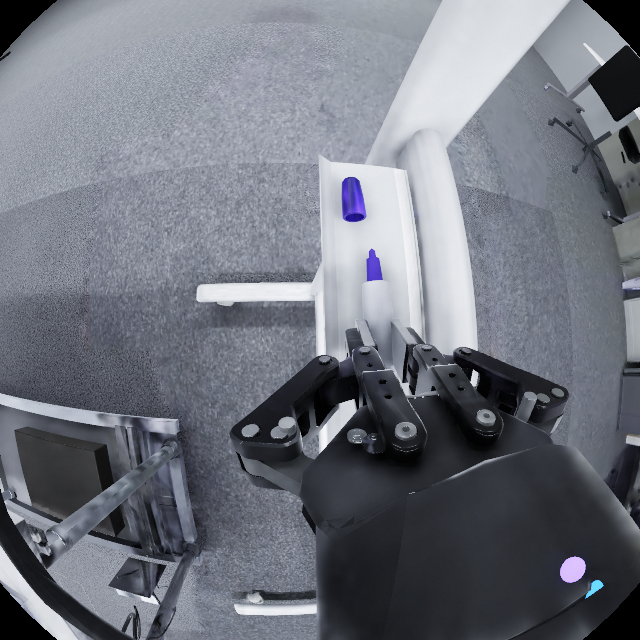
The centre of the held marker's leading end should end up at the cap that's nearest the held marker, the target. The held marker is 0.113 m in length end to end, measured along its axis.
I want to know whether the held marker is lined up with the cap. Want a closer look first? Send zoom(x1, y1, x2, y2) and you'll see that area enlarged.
zoom(320, 190, 430, 300)
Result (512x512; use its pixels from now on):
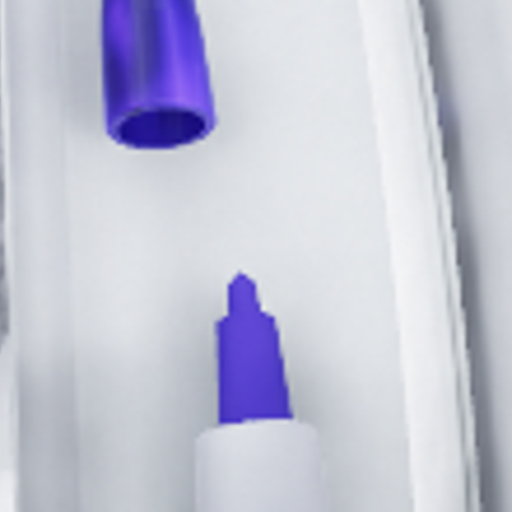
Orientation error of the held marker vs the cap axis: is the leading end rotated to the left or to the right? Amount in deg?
0°
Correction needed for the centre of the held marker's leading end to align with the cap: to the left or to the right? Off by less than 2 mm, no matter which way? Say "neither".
Left
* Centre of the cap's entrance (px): (161, 128)
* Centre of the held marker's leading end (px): (240, 270)
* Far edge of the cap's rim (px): (164, 146)
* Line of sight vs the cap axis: 65°
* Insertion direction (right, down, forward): [-0.06, -0.99, 0.09]
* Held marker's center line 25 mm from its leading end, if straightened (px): (258, 454)
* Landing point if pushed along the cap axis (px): (224, 130)
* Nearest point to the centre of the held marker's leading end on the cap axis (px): (175, 268)
